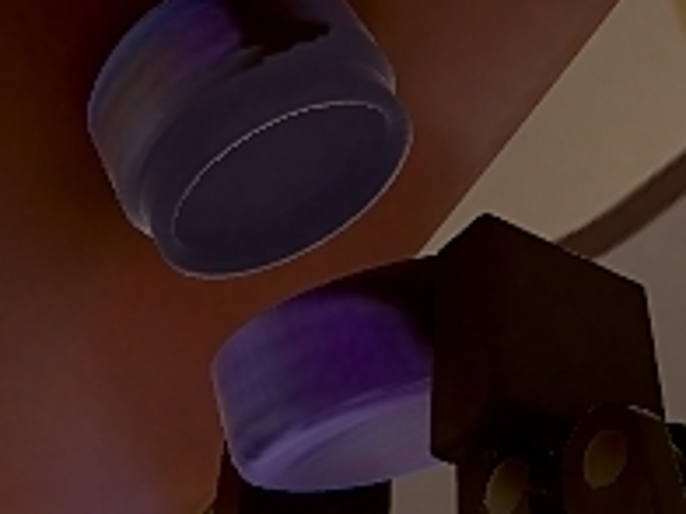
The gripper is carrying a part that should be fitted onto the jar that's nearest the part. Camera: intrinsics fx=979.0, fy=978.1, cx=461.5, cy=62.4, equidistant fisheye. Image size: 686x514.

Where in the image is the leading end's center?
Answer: (384, 338)
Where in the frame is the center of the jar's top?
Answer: (289, 192)
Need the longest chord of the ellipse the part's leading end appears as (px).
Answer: 349
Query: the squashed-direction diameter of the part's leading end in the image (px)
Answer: 122
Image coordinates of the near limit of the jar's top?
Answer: (249, 124)
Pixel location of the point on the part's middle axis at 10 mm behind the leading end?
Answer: (413, 430)
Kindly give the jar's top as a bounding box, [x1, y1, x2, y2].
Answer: [157, 90, 412, 279]
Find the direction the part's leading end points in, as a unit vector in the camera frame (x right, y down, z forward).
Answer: [-0.31, -0.77, 0.55]
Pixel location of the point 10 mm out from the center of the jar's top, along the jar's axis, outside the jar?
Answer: (333, 265)
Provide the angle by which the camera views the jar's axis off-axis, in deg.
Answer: 62
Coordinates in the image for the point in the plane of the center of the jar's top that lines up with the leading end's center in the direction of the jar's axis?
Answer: (292, 190)
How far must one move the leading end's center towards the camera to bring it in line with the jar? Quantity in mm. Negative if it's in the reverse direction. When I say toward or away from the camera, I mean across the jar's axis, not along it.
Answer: -0.1
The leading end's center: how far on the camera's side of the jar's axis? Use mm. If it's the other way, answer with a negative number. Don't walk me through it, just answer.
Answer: 0.1
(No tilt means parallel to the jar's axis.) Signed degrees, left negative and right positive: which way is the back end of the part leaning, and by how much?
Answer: -14°
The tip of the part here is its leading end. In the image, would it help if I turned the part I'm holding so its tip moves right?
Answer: No
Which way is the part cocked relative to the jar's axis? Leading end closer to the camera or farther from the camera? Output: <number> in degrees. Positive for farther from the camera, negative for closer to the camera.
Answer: 2
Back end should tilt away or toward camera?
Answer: away
